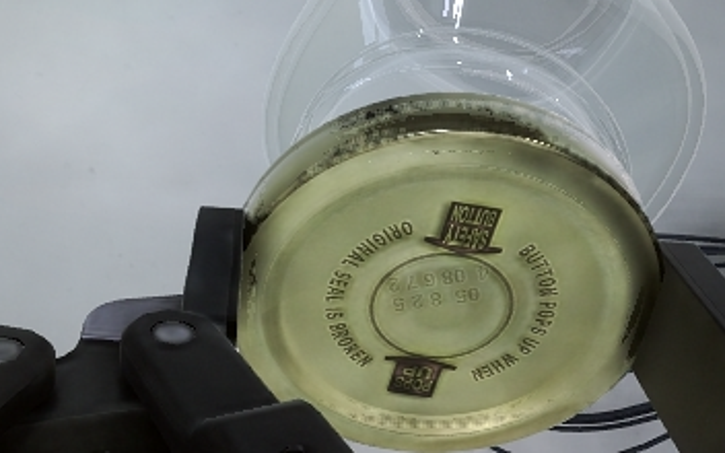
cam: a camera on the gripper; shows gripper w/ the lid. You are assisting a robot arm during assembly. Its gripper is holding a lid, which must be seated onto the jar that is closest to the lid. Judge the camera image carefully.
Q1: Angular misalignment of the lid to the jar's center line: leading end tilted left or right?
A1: Left
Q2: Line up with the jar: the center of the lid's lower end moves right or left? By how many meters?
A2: 0.000 m
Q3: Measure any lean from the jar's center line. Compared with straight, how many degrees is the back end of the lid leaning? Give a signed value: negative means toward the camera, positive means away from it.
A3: +7°
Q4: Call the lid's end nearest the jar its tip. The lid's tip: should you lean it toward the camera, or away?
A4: away
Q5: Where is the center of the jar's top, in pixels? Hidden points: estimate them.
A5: x=446, y=223
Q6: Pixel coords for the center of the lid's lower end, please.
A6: x=435, y=265
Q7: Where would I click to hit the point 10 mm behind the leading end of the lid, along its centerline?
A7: x=442, y=308
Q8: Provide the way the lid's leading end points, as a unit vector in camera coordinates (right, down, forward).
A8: [0.04, -0.55, 0.84]
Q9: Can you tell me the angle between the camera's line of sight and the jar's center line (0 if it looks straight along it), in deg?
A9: 30°
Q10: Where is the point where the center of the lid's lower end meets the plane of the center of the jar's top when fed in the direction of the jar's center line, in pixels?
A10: x=444, y=224
